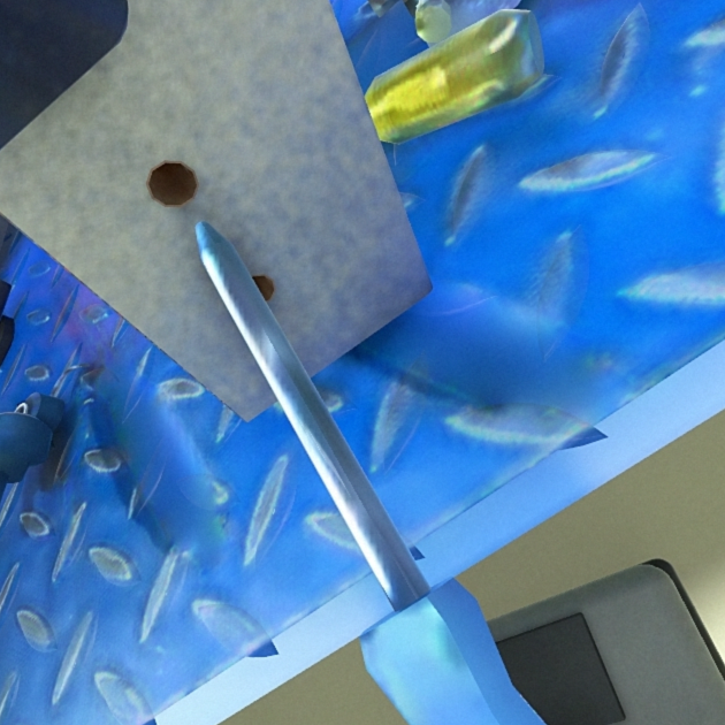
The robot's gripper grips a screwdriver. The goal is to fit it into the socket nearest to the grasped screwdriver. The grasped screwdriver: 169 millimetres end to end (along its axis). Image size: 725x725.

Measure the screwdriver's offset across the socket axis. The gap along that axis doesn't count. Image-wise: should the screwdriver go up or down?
Up

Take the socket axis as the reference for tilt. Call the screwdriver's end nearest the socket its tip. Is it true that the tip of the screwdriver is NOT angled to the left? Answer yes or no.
no

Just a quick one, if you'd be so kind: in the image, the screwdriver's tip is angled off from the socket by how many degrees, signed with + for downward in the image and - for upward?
-22°

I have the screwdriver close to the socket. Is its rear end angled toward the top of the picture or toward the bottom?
Bottom

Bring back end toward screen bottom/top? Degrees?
Toward screen top, 22°

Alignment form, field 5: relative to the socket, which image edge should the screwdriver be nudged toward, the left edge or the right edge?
Left edge
